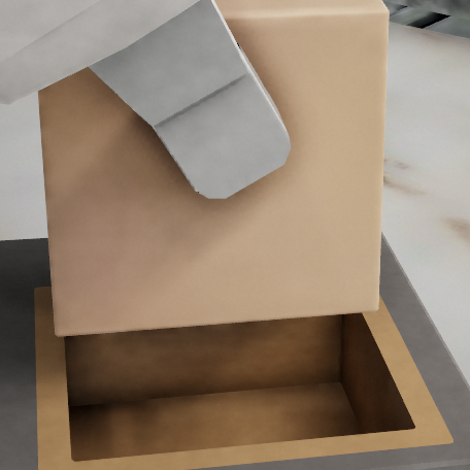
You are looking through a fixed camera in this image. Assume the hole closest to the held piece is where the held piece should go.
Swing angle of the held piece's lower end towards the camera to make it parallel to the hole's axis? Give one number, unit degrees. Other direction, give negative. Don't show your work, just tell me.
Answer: 1
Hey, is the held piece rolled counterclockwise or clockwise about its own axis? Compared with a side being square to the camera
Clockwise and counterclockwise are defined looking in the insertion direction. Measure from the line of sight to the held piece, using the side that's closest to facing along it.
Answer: counterclockwise
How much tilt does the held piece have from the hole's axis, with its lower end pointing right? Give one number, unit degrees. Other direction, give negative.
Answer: 1
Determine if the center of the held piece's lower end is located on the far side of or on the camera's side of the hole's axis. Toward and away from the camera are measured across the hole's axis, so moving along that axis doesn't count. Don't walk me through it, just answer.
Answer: far side
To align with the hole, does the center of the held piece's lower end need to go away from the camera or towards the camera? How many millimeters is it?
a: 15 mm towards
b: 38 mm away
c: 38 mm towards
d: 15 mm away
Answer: a
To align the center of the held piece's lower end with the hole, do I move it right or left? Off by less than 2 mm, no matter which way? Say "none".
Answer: right
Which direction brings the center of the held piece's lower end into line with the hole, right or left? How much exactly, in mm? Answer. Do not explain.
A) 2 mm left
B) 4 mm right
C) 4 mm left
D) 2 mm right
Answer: B
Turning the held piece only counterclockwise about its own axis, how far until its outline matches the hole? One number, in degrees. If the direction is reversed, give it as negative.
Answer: 2
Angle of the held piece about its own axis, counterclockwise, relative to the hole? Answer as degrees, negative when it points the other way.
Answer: -2
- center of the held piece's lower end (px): (206, 252)
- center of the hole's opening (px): (225, 358)
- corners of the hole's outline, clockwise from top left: (58, 296), (344, 277), (417, 429), (72, 461)
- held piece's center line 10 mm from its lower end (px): (205, 207)
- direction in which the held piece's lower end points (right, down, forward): [-0.02, 0.91, 0.40]
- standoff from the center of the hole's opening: 16 mm
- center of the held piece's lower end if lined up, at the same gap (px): (225, 286)
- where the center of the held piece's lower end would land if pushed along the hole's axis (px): (207, 321)
